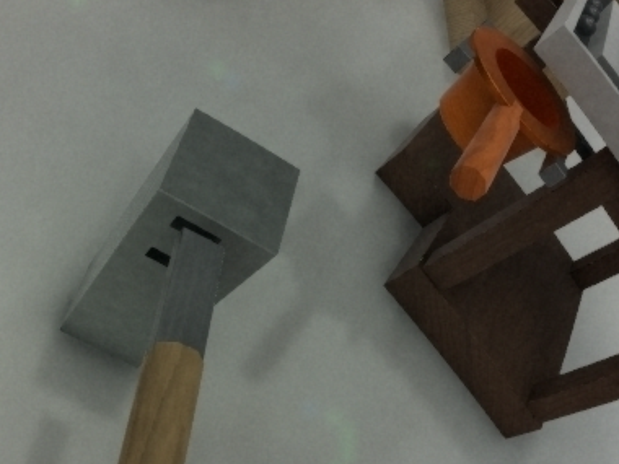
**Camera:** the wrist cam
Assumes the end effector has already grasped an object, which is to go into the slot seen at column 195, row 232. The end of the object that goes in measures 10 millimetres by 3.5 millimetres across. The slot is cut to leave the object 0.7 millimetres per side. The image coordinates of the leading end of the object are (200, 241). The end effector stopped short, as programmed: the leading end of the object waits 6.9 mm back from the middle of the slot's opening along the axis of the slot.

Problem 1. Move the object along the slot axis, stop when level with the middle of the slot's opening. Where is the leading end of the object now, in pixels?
(209, 216)
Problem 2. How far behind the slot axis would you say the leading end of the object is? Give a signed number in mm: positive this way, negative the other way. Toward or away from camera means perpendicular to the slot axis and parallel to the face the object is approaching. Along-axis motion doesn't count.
-7
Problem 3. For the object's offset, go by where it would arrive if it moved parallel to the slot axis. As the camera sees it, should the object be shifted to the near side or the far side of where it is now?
the far side
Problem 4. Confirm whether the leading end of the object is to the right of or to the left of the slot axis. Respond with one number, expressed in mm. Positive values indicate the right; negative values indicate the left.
2
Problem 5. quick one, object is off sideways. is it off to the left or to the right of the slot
to the right
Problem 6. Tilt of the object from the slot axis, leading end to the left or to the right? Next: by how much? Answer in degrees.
6° left
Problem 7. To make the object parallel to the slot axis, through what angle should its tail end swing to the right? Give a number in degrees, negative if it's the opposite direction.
-6
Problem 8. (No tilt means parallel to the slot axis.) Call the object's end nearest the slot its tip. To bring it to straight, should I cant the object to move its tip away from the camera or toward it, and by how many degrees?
Tip toward the camera, 5°
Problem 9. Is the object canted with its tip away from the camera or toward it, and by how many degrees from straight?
Tip away from the camera, 5°
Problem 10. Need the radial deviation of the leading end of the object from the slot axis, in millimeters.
7
